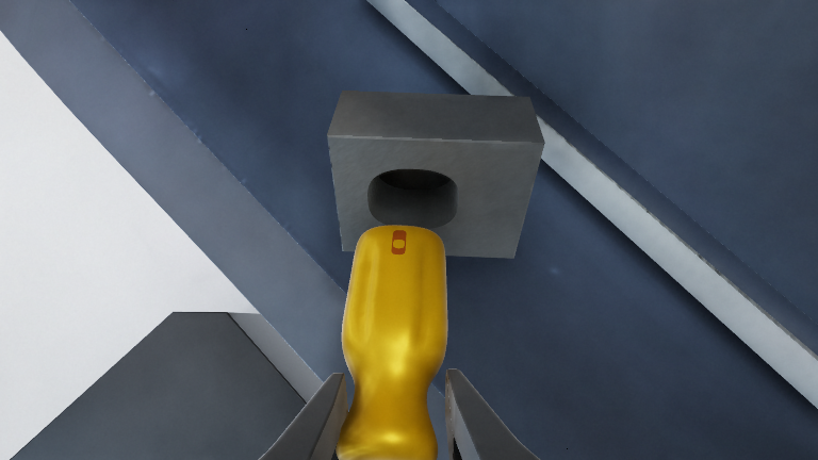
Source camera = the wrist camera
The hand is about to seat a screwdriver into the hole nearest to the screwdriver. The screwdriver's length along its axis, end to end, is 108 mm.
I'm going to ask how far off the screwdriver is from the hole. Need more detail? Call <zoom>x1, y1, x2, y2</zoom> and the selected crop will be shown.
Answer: <zoom>150, 60, 550, 460</zoom>
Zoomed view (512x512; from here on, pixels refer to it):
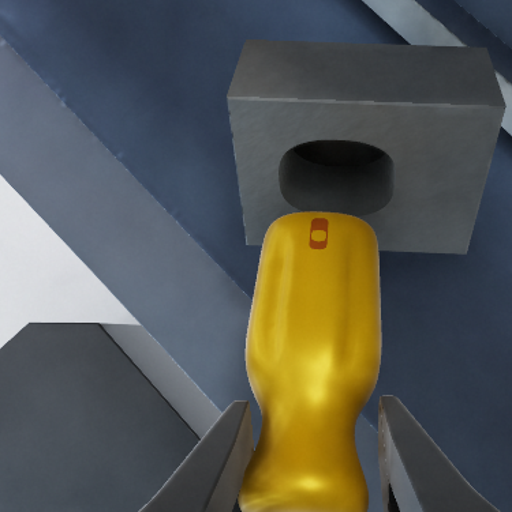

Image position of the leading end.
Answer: (322, 237)

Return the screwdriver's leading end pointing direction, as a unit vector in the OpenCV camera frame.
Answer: [0.04, -0.73, 0.68]

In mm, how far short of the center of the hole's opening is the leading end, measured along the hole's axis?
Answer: 10.2 mm

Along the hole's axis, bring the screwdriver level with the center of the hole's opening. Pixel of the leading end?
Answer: (324, 208)

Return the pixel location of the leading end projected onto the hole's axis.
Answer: (335, 209)

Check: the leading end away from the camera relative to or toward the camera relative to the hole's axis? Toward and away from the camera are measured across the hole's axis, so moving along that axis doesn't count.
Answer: away

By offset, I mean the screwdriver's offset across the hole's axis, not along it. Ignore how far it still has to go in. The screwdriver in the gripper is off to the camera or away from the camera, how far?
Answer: Away from the camera, 9.4 mm.

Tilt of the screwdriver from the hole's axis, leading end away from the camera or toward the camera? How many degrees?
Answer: toward, 3°

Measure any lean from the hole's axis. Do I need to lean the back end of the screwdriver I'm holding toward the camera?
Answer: Yes.

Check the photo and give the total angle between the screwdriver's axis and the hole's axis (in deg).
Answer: 3°
